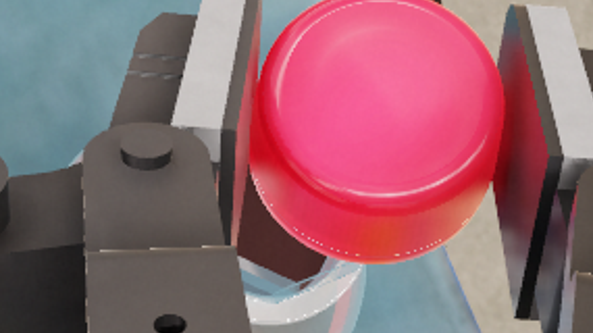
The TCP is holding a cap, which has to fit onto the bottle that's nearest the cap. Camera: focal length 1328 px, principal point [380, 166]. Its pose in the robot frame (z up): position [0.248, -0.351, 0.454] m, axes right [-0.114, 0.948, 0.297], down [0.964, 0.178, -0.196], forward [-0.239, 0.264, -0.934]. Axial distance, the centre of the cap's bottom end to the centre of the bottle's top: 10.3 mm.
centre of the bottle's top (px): [297, 195]
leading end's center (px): [371, 148]
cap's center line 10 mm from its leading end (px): [378, 117]
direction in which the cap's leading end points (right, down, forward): [-0.09, 0.37, 0.92]
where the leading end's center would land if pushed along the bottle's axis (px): [349, 164]
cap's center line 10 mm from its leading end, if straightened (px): [394, 131]
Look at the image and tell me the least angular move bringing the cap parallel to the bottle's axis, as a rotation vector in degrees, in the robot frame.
[-13, 8, 0]
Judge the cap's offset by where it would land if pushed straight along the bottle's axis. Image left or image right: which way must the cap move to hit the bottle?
Image left
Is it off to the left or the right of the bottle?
right
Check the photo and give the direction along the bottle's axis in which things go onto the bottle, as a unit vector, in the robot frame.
[0.00, 0.00, -1.00]
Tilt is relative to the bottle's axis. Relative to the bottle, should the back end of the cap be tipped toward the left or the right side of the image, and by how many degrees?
Toward the right side, 12 degrees
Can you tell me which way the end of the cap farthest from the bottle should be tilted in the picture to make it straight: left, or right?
Right
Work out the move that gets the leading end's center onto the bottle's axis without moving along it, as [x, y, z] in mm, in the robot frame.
[5.5, -6.6, 0.0]
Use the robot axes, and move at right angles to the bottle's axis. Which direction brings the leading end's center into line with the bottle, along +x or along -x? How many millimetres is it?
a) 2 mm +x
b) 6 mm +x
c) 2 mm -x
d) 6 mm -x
b
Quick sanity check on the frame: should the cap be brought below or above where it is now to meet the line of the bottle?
Below
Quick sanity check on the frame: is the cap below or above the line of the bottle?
Above
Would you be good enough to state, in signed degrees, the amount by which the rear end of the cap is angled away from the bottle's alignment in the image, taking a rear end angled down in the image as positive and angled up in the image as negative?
-10°
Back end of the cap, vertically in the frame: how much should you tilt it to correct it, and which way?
10°, down
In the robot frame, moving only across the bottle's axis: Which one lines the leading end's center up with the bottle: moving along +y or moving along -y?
-y
